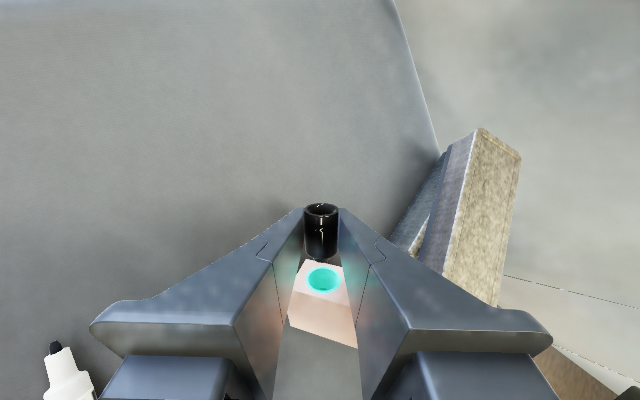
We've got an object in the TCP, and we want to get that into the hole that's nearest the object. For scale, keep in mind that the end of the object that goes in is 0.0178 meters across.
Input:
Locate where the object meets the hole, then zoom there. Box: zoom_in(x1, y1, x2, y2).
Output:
zoom_in(200, 170, 380, 350)
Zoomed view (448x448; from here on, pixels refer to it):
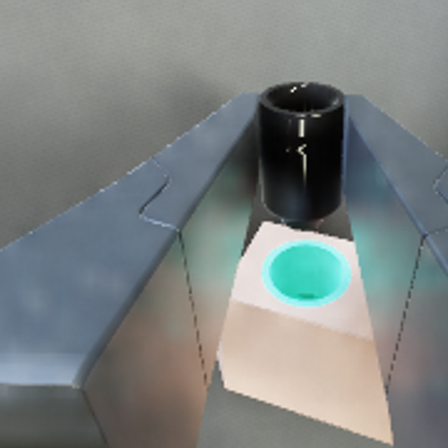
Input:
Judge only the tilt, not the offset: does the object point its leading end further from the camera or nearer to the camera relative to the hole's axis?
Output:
nearer
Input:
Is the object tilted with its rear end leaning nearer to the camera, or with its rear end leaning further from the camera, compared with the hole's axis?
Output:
further
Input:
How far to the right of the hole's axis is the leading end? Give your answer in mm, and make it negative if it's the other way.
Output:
-1.1
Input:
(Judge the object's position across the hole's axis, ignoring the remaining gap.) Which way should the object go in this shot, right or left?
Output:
It should go right.
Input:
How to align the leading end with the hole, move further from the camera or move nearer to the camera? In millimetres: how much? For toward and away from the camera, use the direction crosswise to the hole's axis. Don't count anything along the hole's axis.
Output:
further, 5.7 mm
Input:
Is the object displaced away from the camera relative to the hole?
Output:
No
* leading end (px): [302, 219]
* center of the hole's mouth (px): [306, 270]
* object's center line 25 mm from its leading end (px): [302, 116]
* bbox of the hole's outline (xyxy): [269, 244, 343, 300]
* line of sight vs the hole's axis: 45°
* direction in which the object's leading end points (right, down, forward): [0.00, 0.94, 0.34]
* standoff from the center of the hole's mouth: 20.8 mm
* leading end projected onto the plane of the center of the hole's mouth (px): [301, 288]
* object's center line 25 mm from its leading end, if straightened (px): [303, 120]
